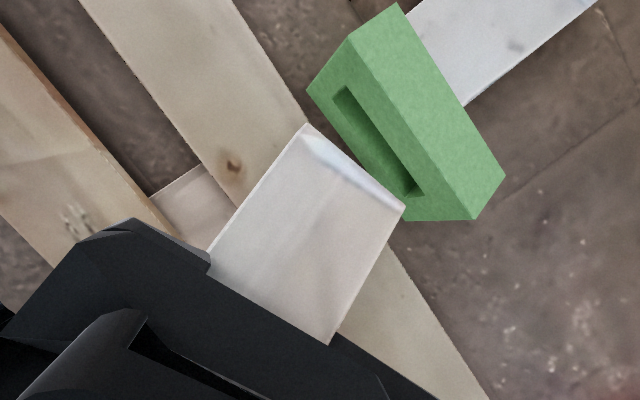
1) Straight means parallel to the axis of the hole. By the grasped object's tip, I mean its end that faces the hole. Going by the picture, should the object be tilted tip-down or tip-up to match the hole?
tip-down
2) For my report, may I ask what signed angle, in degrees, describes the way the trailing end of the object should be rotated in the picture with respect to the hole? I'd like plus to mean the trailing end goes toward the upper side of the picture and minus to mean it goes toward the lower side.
+12°
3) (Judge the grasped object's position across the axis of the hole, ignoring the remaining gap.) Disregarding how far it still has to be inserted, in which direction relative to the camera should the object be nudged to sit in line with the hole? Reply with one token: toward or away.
toward
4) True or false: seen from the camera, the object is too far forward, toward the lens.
False
